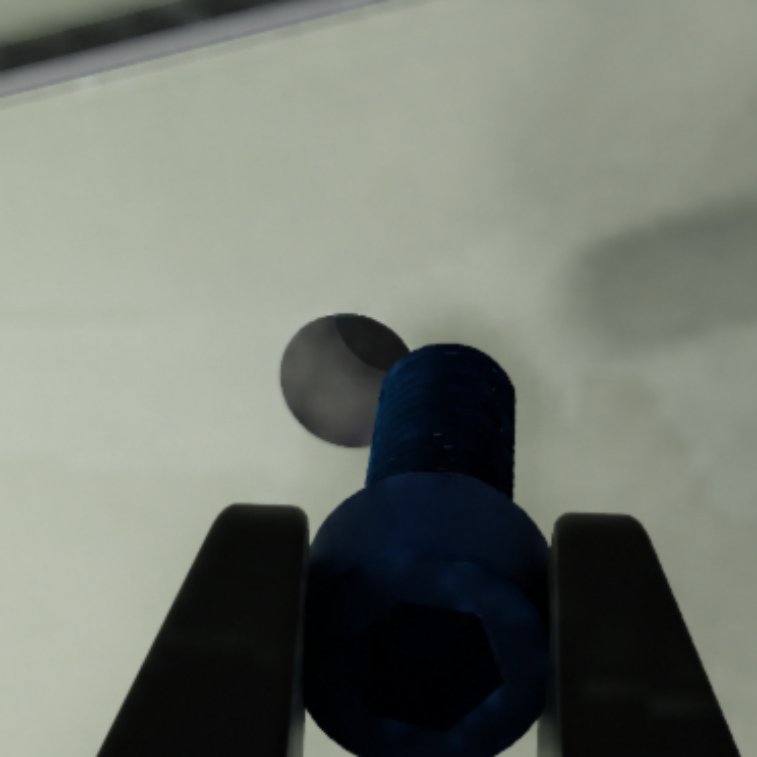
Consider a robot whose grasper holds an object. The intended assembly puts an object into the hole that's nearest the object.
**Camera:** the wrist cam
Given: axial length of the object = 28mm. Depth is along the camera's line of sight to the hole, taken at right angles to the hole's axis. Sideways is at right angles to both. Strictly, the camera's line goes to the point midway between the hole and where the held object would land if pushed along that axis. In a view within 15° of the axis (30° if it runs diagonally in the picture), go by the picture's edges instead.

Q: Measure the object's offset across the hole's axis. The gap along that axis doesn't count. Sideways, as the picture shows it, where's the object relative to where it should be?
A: Too far right

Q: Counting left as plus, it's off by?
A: -6 mm

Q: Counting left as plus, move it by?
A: 6 mm

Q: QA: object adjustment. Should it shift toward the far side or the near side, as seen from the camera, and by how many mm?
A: Far side, 7 mm

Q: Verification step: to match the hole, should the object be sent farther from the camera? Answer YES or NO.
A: YES

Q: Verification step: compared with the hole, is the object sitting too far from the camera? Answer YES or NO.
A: NO

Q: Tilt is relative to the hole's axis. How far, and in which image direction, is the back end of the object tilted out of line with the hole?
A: 10° to the right

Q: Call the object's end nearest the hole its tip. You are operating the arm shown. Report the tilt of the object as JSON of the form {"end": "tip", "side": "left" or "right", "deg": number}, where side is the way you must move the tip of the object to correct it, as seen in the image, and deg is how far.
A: {"end": "tip", "side": "right", "deg": 10}

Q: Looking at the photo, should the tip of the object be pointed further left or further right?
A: It should be pointed further right.
